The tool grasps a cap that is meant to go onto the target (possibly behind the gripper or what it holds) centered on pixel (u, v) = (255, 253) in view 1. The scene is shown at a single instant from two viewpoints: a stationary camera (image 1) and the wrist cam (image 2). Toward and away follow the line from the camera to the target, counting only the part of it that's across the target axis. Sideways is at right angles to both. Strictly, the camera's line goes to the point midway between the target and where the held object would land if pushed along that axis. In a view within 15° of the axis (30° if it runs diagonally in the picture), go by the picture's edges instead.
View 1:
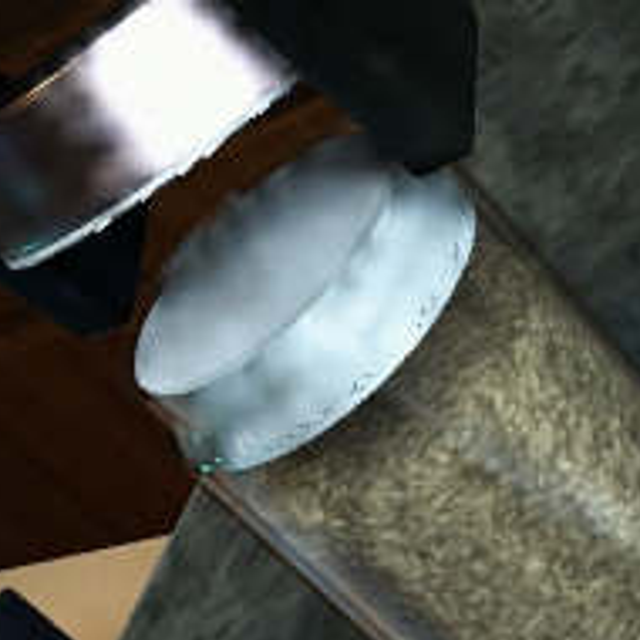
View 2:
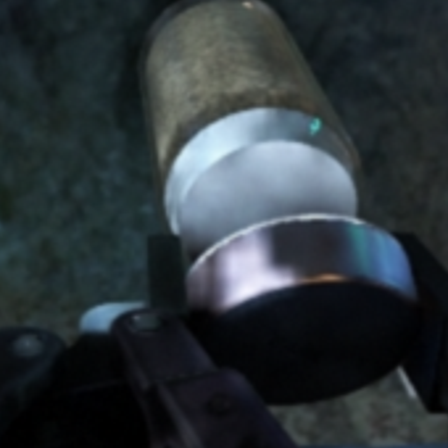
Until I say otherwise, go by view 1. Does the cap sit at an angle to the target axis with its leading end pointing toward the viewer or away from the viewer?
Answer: Toward
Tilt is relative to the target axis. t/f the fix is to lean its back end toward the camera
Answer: true
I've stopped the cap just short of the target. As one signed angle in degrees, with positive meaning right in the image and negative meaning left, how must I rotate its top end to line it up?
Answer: -8°
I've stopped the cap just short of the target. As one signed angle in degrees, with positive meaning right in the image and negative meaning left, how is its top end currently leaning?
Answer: 8°
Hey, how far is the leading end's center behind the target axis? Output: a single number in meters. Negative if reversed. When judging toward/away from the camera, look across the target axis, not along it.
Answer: 0.0083
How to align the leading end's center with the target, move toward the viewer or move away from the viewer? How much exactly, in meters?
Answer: 0.0083 m toward
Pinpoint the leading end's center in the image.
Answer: (181, 143)
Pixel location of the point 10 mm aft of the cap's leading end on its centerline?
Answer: (124, 63)
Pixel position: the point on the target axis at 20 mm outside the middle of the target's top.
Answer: (123, 116)
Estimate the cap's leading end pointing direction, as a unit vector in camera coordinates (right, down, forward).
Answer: [0.57, 0.76, 0.30]
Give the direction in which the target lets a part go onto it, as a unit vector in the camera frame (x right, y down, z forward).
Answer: [0.64, 0.61, 0.47]
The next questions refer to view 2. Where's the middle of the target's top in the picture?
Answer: (269, 223)
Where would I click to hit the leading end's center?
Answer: (293, 288)
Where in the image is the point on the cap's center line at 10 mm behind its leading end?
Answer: (302, 331)
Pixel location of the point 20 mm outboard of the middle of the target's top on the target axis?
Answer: (289, 285)
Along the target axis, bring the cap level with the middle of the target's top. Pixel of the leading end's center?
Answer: (281, 254)
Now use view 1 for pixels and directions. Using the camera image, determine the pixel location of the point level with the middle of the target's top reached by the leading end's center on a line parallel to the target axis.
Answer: (252, 217)
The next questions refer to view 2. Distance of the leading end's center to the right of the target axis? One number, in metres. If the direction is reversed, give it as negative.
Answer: 0.0004
